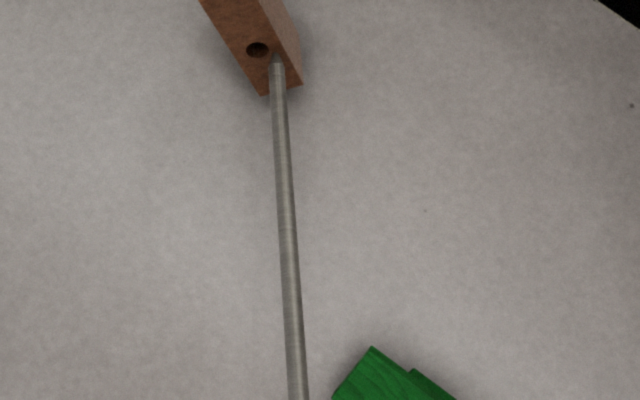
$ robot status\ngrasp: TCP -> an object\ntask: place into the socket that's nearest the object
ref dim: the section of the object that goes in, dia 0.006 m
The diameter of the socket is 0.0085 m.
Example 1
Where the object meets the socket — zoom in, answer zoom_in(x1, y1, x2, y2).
zoom_in(230, 20, 330, 120)
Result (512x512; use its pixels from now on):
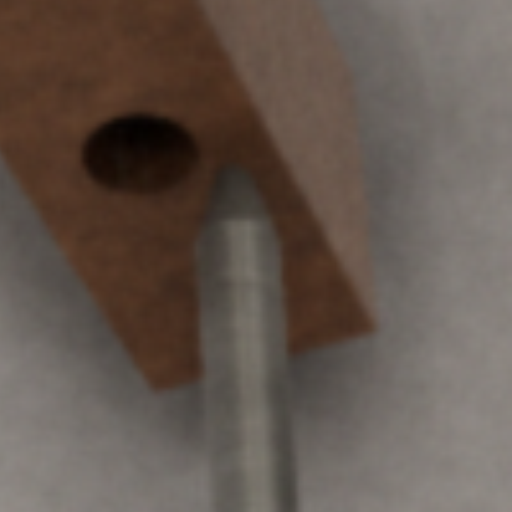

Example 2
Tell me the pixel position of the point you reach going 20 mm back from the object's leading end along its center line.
x=247, y=387

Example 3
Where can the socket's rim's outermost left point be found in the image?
x=81, y=157

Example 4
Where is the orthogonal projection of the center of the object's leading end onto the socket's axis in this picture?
x=140, y=163

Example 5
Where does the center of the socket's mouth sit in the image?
x=140, y=154

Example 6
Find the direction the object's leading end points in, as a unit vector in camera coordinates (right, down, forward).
[-0.08, -0.85, 0.52]

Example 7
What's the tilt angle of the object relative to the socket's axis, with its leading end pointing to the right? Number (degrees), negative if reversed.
0

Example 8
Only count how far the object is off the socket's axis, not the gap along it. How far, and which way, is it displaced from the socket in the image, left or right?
6.6 mm right

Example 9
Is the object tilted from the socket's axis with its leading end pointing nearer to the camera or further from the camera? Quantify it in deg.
1 degree further

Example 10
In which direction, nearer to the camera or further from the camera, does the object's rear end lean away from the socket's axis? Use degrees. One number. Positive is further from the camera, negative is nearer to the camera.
-1

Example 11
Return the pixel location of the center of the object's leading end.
x=232, y=174

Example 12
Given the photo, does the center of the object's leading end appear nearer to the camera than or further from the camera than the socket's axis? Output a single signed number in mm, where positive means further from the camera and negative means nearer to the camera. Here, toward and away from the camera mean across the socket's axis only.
1.7

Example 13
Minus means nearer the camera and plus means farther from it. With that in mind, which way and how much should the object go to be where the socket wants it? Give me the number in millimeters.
-1.7 mm

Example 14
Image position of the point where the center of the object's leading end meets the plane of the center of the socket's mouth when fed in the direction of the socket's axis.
x=232, y=165

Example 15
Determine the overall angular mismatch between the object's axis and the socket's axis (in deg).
1
